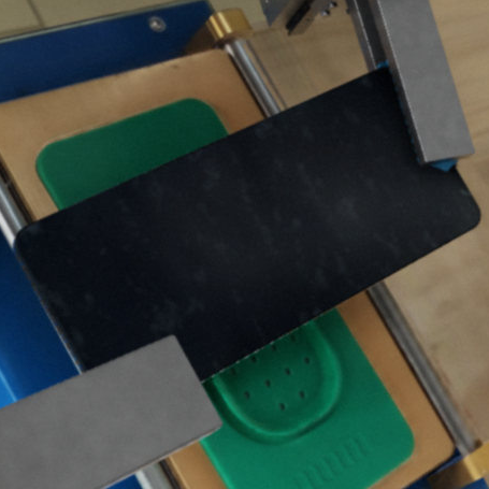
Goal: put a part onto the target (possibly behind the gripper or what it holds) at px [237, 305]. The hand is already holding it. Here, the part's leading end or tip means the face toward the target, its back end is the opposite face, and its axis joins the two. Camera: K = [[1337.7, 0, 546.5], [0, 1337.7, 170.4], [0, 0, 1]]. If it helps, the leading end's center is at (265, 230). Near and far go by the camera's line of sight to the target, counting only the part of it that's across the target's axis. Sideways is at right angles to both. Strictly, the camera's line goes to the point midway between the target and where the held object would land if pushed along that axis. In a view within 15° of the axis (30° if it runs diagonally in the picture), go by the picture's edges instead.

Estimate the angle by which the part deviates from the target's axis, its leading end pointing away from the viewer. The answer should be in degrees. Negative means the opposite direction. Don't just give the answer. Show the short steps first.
If it were straight, the part would be seen about 39° from end-on
It's seen about 25° from end-on
Its back end leans 39 - 25 = 14° toward the viewer, so its leading end points away from the viewer
Final answer: 14
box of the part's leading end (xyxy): [4, 65, 482, 431]
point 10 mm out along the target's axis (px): (250, 295)
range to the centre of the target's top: 52.7 cm
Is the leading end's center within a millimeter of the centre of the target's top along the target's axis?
no
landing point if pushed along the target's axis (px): (220, 269)
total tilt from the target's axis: 15°
